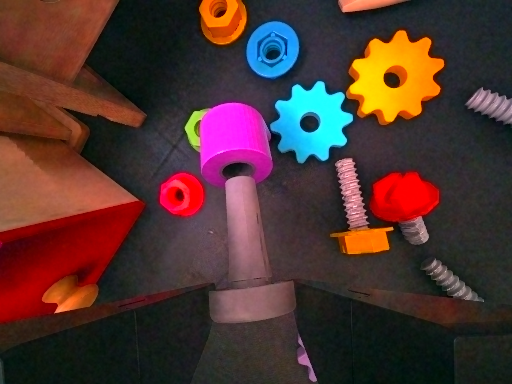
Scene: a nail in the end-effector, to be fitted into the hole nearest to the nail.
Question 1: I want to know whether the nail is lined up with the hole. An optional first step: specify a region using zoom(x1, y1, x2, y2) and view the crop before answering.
zoom(130, 140, 320, 330)
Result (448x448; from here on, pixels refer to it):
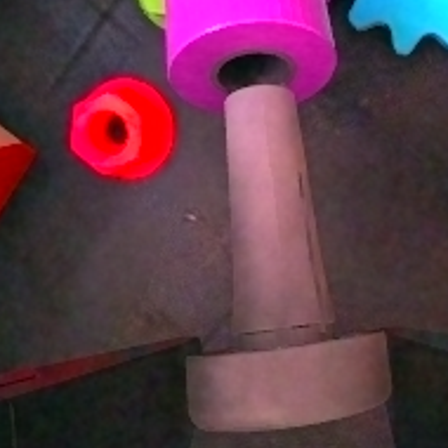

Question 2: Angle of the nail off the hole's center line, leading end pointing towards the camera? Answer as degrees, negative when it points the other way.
5

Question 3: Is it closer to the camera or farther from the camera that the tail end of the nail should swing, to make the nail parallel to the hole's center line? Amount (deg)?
Closer, 5°

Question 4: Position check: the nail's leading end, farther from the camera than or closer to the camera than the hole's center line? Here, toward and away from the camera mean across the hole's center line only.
Closer

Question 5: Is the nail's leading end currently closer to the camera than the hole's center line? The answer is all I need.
Yes

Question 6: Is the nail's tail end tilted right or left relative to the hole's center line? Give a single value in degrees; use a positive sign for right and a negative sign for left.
-1

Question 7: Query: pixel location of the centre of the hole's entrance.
(254, 74)

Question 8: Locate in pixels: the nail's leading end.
(259, 99)

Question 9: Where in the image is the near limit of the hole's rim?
(251, 53)

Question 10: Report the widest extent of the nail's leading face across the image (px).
70 px

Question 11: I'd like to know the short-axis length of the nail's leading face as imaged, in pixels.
29 px

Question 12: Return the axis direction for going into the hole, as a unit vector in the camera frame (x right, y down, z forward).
[-0.14, -0.88, 0.45]

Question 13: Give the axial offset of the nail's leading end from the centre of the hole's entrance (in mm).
7.2 mm

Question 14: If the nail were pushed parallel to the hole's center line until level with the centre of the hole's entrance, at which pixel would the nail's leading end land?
(256, 69)
